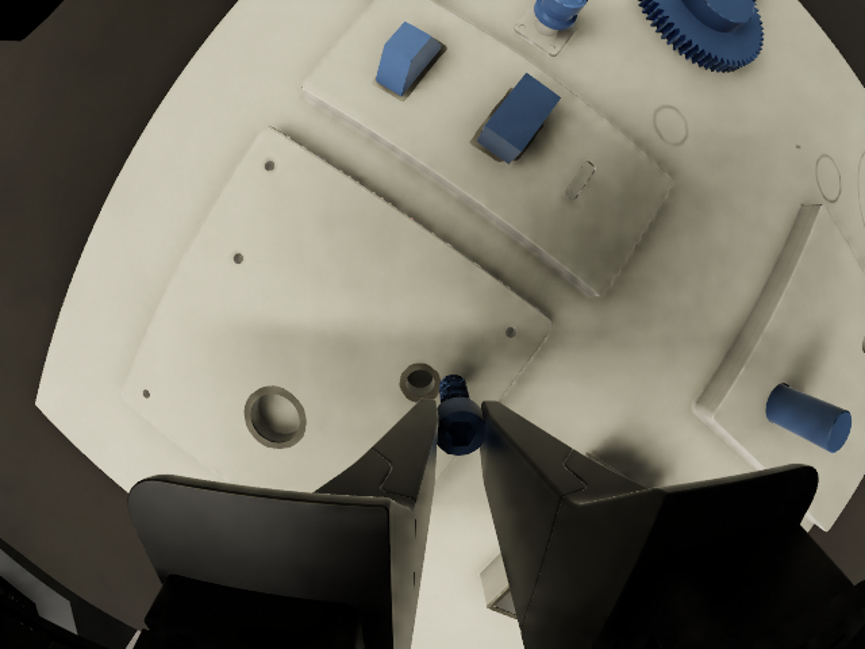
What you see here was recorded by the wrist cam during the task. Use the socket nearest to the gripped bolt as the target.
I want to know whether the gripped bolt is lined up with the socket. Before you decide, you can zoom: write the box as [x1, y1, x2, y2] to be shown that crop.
[380, 300, 550, 470]
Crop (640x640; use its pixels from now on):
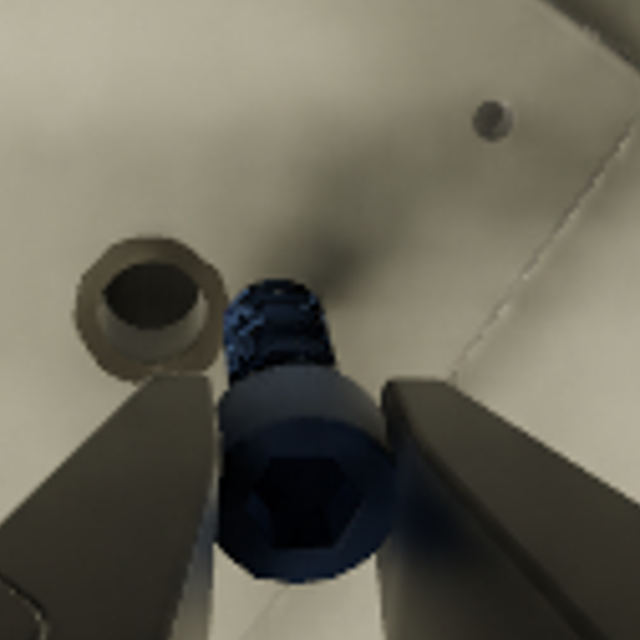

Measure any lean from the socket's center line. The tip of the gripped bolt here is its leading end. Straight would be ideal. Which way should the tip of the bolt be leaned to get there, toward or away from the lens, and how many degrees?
Away from the lens, 7°

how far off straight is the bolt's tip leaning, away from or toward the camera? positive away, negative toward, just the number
-7°
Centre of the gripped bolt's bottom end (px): [273, 322]
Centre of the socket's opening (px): [152, 313]
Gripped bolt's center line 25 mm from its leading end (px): [299, 479]
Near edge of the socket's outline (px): [143, 261]
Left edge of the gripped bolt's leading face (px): [222, 330]
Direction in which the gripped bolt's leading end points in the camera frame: [-0.03, -0.28, 0.96]
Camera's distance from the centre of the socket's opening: 13.3 cm
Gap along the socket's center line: 3.7 mm
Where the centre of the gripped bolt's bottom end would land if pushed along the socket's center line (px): [269, 309]
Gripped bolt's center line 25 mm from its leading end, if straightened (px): [305, 432]
